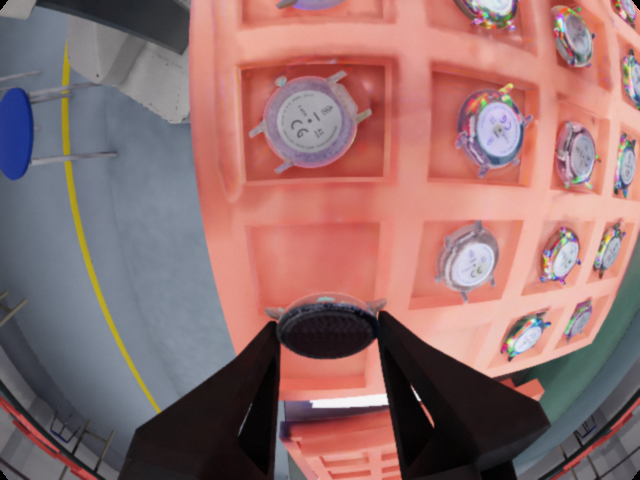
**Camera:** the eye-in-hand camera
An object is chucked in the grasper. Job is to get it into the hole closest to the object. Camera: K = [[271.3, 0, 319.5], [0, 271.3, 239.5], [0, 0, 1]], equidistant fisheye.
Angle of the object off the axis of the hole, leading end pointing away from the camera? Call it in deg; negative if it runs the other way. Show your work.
If it were straight, the object would be seen about 40° from end-on
It's seen about 54° from end-on
Its tail end leans 54 - 40 = 14° further from the camera, so its leading end points nearer to the camera
Final answer: -14

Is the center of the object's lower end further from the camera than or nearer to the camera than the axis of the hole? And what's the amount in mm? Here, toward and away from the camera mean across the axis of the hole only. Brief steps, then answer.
Leading end at [327, 317], hole at [316, 273]
Gap along the axis ≈ 26.7 mm
Pushed straight in, it lands at [325, 284]
Its miss has a component of 11.1 px further from the camera
Scale that way ≈ 1.65 px/mm
Offset = 11.1 / 1.65 = 6.7 mm
Final answer: further, 6.7 mm

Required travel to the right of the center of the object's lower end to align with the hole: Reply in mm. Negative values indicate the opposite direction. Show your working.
Leading end at [327, 317], hole at [316, 273]
Gap along the axis ≈ 26.7 mm
Pushed straight in, it lands at [325, 284]
Its miss has a component of 9.1 px to the right
Scale that way ≈ 1.95 px/mm
Offset = 9.1 / 1.95 = 4.7 mm
Final answer: -4.7
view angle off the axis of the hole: 31°
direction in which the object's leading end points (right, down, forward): [-0.01, -0.60, 0.80]
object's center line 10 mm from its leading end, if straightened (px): [328, 332]
